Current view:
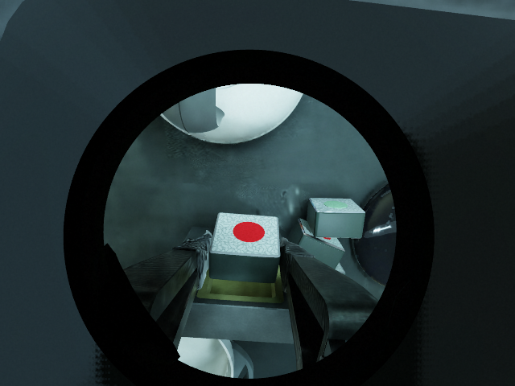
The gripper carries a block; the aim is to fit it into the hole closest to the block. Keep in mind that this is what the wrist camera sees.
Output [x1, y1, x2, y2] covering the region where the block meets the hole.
[160, 170, 320, 330]
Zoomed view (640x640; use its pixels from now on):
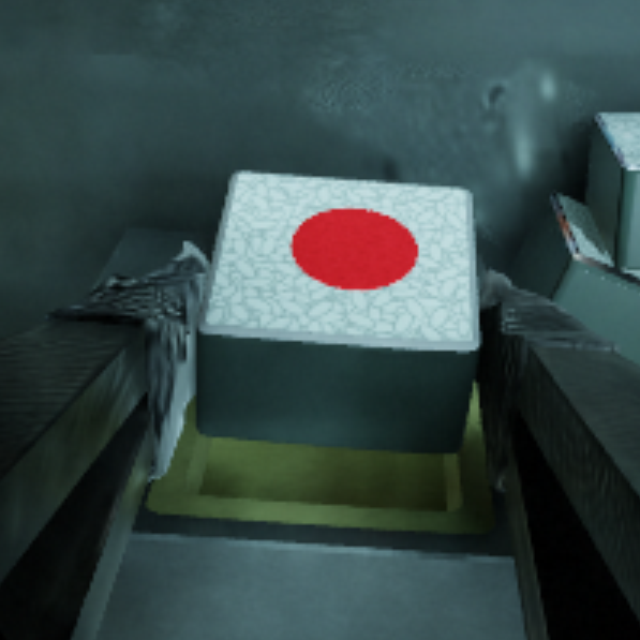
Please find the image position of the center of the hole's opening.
(330, 426)
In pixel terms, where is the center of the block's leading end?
(337, 360)
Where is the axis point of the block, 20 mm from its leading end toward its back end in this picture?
(347, 257)
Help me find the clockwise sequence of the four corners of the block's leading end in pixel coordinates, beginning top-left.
(229, 274), (454, 294), (466, 463), (192, 441)
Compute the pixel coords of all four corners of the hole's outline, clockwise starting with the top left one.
(220, 354), (449, 371), (467, 514), (180, 494)
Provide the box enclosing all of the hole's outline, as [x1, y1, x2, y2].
[180, 354, 467, 514]
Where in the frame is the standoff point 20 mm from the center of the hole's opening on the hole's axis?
(340, 312)
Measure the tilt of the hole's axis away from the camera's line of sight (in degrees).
57°
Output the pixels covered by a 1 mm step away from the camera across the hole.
3.6
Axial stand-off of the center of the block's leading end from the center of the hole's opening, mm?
12.7 mm
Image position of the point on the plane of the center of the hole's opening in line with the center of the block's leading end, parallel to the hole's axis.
(331, 432)
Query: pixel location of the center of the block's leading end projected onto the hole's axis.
(336, 354)
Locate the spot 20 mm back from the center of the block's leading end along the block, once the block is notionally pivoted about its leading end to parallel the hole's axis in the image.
(347, 240)
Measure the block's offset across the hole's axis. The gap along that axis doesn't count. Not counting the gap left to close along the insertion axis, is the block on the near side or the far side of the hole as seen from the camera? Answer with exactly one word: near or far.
near
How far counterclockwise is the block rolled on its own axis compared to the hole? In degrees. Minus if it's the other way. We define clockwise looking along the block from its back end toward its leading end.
0
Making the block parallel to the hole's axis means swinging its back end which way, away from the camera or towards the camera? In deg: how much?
away, 14°
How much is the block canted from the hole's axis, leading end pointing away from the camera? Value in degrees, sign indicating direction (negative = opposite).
14
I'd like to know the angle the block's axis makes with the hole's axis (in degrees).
14°
